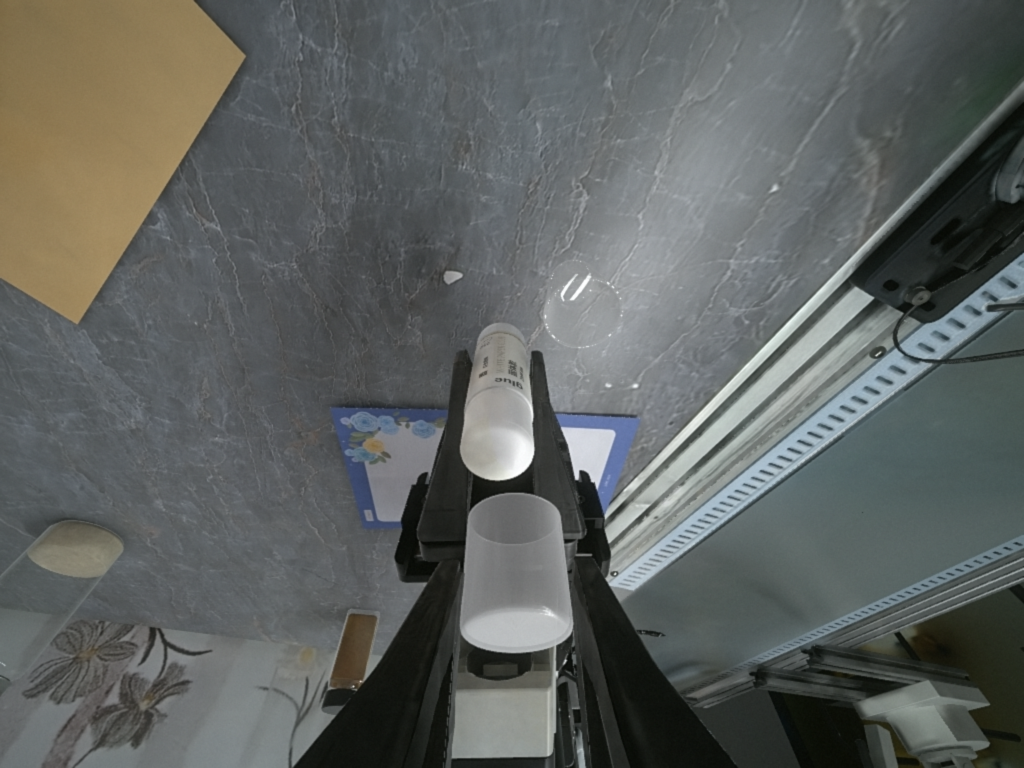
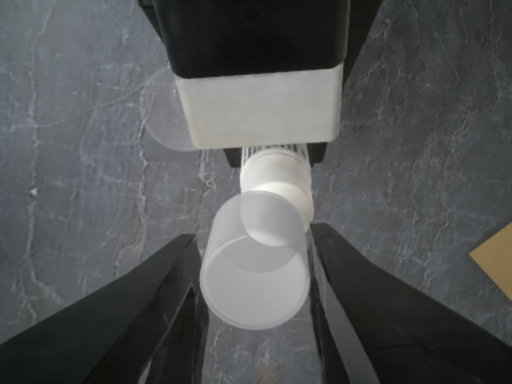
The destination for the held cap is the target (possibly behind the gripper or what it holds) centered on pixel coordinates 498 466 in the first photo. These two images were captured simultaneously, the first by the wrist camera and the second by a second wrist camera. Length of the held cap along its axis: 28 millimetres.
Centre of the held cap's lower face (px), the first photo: (514, 520)
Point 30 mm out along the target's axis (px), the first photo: (497, 560)
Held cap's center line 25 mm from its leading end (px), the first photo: (516, 619)
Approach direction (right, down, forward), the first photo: [-0.02, -0.62, 0.79]
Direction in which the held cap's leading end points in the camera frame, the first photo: [-0.01, -0.62, 0.78]
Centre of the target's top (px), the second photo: (274, 213)
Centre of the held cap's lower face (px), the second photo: (258, 233)
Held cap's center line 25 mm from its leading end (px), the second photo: (254, 278)
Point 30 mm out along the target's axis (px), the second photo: (274, 258)
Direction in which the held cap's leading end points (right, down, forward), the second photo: [0.03, -0.34, 0.94]
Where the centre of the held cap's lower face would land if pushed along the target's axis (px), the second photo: (260, 209)
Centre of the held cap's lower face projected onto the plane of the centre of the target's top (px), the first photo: (513, 469)
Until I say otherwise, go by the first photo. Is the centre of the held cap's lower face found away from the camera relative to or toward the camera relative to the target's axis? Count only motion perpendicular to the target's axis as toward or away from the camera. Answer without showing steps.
Away
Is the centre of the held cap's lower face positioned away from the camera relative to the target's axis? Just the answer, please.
Yes
